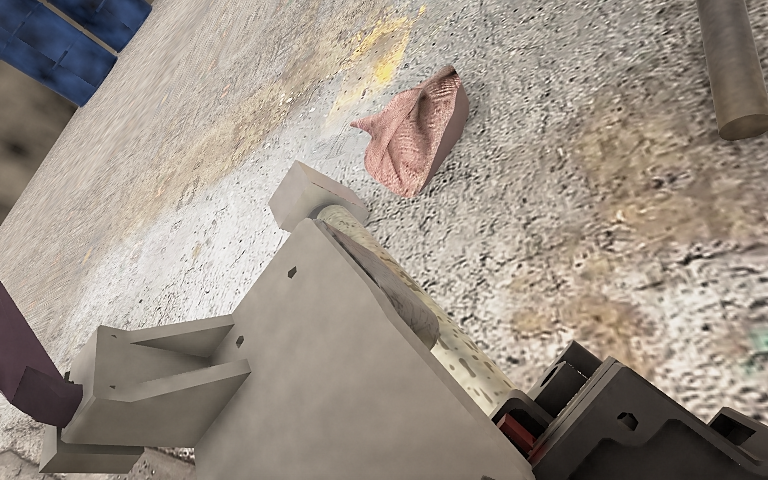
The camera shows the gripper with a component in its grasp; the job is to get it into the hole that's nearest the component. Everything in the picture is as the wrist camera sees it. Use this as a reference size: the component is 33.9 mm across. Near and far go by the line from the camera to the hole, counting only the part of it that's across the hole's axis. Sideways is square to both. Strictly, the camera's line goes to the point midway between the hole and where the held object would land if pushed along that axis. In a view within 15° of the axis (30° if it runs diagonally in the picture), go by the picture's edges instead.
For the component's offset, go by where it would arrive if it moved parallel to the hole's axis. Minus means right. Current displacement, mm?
-6.3 mm
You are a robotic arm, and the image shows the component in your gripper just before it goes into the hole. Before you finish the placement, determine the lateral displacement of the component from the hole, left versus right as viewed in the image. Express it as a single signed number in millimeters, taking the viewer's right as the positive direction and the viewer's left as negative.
+6.3 mm
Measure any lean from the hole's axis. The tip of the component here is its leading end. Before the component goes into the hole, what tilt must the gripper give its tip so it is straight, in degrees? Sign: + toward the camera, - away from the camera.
+13°
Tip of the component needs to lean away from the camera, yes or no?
No
